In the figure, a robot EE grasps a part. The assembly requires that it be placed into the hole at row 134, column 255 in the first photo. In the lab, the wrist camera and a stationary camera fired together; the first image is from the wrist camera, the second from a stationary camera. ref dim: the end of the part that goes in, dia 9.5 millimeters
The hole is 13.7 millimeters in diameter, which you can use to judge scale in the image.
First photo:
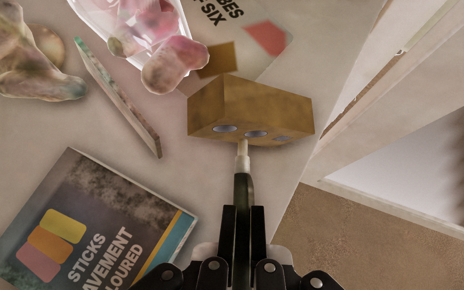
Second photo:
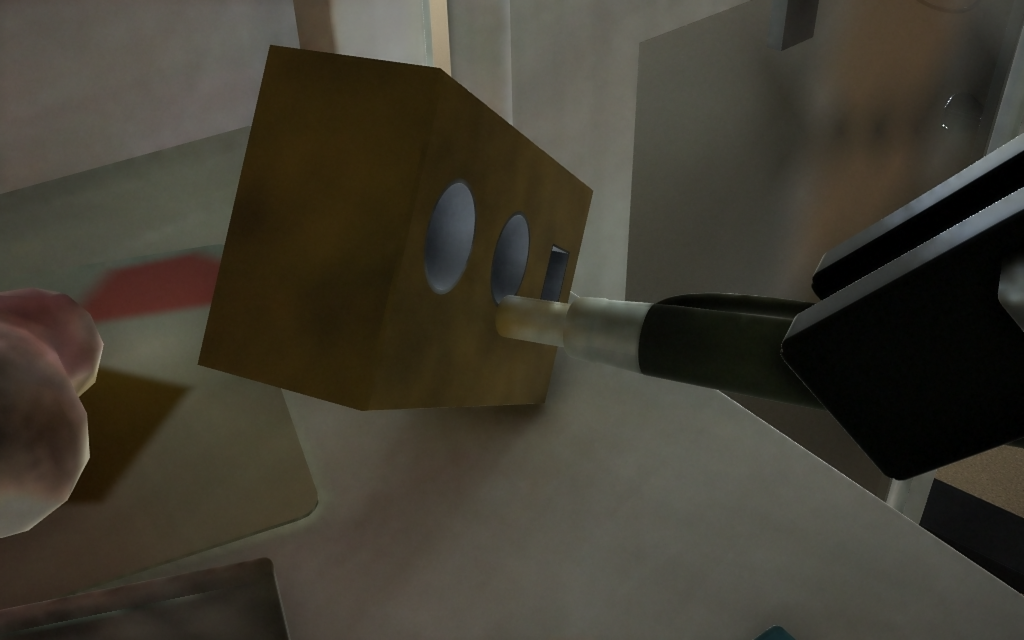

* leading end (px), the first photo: [242, 140]
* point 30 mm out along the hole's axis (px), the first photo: [258, 183]
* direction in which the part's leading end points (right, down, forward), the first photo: [0.02, -0.94, 0.35]
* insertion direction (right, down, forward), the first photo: [-0.04, -0.97, 0.24]
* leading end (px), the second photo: [504, 315]
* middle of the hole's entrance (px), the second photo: [511, 260]
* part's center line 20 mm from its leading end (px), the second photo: [634, 336]
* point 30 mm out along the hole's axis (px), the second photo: [710, 301]
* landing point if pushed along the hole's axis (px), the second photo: [490, 312]
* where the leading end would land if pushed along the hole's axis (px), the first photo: [242, 136]
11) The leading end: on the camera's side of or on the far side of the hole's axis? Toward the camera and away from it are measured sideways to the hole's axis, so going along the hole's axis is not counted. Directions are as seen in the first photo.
far side
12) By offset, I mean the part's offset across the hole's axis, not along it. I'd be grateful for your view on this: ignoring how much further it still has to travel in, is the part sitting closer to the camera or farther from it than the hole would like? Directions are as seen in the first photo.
farther
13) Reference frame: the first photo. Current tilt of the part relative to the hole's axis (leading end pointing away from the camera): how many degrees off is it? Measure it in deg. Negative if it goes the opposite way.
7
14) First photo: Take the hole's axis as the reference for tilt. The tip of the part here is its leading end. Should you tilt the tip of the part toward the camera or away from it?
toward
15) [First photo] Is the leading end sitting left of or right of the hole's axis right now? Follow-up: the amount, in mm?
8 mm left
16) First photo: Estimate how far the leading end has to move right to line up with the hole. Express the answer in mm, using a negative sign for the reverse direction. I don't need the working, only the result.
8
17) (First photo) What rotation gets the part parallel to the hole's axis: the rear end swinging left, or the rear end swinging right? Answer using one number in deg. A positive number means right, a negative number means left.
3
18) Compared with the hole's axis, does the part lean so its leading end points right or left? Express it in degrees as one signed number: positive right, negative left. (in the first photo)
3
